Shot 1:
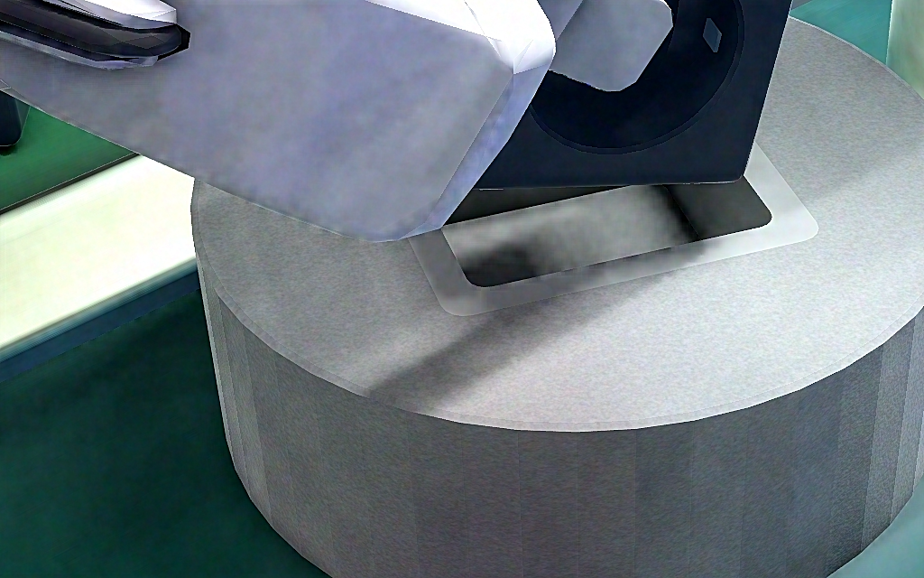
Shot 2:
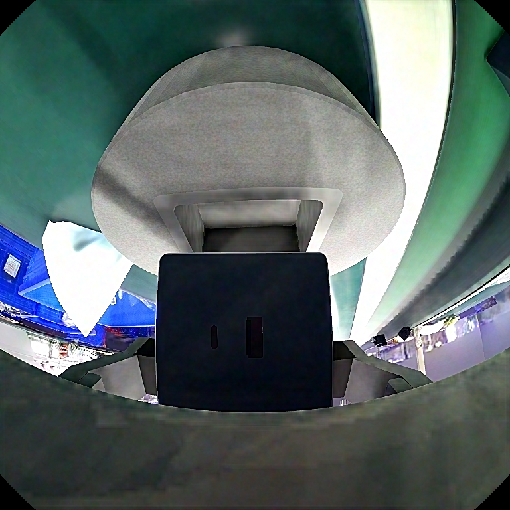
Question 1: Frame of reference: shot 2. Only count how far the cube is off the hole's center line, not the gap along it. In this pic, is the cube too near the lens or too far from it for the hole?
Too near
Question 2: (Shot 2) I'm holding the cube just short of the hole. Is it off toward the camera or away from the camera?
It's off toward the camera.
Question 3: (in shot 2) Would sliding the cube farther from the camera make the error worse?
No
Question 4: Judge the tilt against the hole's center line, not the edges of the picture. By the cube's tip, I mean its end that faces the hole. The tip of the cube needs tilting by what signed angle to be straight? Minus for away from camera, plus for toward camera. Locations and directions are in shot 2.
-11°
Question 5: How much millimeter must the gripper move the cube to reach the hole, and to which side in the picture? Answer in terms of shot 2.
2.9 mm to the right
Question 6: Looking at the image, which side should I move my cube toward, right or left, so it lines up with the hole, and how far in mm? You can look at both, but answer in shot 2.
Right, 2.9 mm
